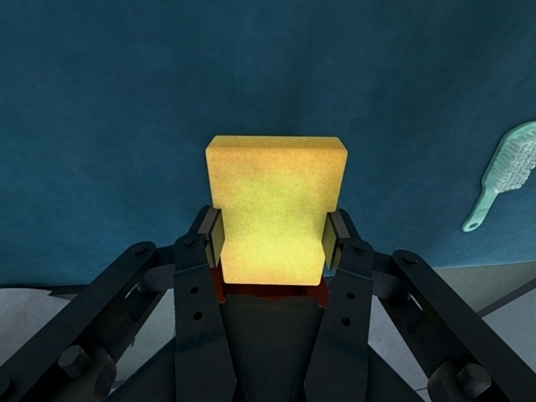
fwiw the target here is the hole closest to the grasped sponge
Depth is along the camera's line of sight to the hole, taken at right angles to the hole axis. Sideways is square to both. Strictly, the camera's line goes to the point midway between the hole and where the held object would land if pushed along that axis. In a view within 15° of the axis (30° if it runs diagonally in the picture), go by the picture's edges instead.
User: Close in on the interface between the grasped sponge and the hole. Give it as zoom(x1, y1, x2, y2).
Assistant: zoom(130, 30, 450, 350)
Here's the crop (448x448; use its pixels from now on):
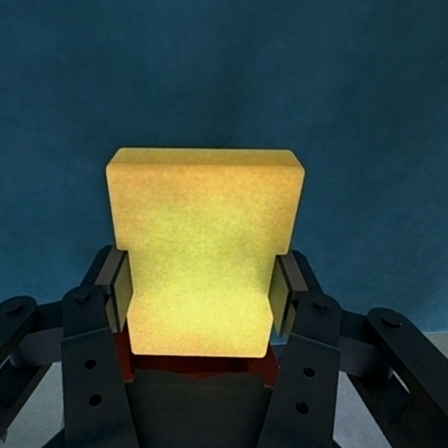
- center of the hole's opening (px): [190, 354]
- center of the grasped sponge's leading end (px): [198, 340]
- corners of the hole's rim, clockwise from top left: [129, 337], [239, 337], [250, 371], [130, 375]
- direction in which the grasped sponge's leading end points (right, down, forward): [0.01, 0.83, 0.56]
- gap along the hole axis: 16 mm
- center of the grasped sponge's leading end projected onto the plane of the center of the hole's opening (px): [190, 356]

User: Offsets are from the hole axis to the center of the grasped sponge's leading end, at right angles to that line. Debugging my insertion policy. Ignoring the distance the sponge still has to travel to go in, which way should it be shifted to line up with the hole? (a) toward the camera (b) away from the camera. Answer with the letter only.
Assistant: b

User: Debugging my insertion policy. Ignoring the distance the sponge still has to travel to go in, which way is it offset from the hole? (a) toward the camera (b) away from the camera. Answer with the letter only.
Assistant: a

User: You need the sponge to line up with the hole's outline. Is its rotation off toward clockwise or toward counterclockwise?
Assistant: It's off toward clockwise.

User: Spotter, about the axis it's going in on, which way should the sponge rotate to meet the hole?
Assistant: Counterclockwise

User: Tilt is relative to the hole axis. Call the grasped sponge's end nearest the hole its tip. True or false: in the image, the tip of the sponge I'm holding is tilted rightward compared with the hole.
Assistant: True

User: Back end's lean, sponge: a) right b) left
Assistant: b
